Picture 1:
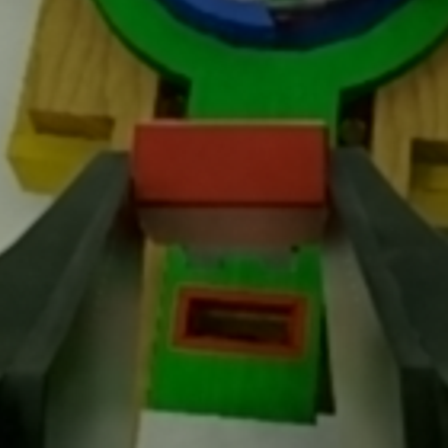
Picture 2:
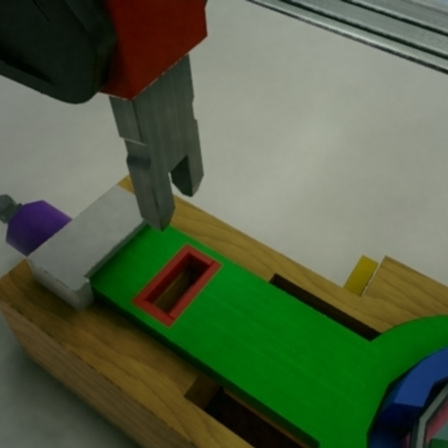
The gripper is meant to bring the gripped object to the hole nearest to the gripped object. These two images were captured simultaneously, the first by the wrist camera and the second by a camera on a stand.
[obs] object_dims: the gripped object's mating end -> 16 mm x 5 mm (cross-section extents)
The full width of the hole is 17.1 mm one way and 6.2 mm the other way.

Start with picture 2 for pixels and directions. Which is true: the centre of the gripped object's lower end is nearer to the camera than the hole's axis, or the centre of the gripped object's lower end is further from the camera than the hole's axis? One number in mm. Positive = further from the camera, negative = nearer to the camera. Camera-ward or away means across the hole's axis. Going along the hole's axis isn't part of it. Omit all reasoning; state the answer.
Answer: -1.5
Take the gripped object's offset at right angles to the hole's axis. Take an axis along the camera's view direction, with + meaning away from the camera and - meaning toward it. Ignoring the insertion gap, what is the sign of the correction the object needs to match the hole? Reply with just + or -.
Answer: +
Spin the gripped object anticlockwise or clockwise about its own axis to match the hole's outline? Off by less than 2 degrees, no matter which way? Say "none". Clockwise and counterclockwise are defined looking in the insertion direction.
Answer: clockwise
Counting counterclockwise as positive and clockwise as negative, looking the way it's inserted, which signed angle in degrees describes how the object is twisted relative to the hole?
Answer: 5°
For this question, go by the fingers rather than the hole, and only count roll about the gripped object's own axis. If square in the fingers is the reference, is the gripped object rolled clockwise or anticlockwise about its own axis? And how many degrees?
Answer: clockwise, 1 degree
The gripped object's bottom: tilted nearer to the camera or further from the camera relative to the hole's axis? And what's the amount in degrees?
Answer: nearer, 4 degrees
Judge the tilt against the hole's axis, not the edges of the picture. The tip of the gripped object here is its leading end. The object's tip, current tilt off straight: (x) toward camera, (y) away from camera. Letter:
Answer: x
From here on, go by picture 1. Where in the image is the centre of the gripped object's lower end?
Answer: (243, 259)
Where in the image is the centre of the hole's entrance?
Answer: (240, 321)
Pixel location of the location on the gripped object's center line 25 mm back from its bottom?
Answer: (237, 220)
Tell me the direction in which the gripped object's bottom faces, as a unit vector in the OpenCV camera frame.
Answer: [0.03, 0.43, 0.90]
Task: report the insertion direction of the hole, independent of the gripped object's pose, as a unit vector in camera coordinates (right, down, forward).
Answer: [0.04, 0.57, 0.82]
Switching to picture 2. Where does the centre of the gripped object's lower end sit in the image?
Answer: (176, 209)
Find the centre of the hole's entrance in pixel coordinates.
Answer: (178, 282)
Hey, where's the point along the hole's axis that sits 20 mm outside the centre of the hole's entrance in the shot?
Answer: (178, 232)
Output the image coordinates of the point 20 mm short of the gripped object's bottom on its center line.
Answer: (160, 125)
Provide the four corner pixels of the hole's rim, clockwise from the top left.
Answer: (188, 254), (208, 266), (167, 313), (146, 299)
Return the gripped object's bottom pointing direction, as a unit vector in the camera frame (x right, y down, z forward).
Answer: [0.08, 0.69, 0.72]
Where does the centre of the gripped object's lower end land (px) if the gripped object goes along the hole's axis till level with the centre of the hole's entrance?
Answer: (176, 287)
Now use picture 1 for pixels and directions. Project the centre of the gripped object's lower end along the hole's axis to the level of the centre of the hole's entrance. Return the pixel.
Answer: (249, 319)
